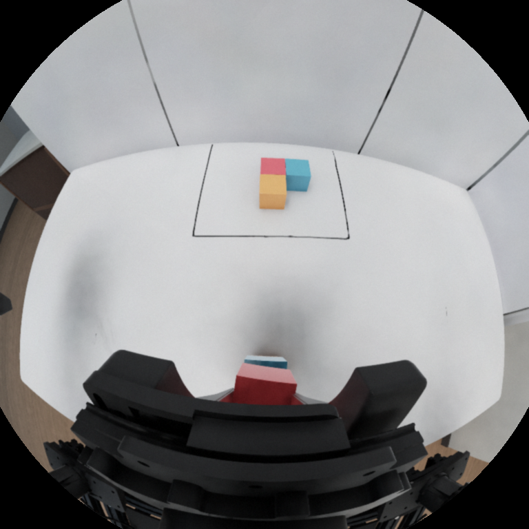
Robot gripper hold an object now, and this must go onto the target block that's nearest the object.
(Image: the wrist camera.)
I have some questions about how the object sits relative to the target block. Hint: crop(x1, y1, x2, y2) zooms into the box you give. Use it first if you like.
crop(210, 340, 320, 450)
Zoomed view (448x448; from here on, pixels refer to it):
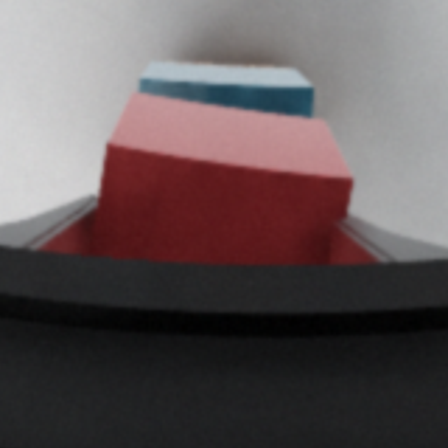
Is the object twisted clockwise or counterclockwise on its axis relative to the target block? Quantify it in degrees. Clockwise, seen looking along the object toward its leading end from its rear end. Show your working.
Across its leading end, its midline runs from (117,179) to (308,207)
Matched to the target block, that would run from (116,188) to (309,198)
So it's rolled about 6° clockwise
Answer: 6 degrees clockwise
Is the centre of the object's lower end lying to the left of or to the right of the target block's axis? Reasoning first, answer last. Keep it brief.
Leading end at (213,195), target block at (221,167)
Gap along the axis ≈ 18.5 mm
Pushed straight on, it lands at (212,175)
Its miss has a component of 9.2 px left
Scale that way ≈ 4.42 px/mm
Offset = 9.2 / 4.42 = 2.1 mm
Answer: left
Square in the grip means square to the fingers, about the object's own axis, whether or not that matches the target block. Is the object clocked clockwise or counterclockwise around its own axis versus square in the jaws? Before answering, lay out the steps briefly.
Across its leading end, its midline runs from (117,179) to (308,207)
Square in the fingers, that would run from (116,189) to (309,197)
So it's rolled about 7° clockwise
Answer: clockwise
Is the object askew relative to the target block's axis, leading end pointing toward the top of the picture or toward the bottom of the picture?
up
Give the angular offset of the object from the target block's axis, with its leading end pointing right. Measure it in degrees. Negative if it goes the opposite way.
1
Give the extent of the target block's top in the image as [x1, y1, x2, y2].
[128, 77, 315, 250]
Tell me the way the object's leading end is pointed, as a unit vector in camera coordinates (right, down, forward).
[0.00, 0.25, 0.97]
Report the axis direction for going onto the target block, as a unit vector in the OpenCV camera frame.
[-0.02, 0.33, 0.94]
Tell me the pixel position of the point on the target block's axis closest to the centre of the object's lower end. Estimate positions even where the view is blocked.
(223,186)
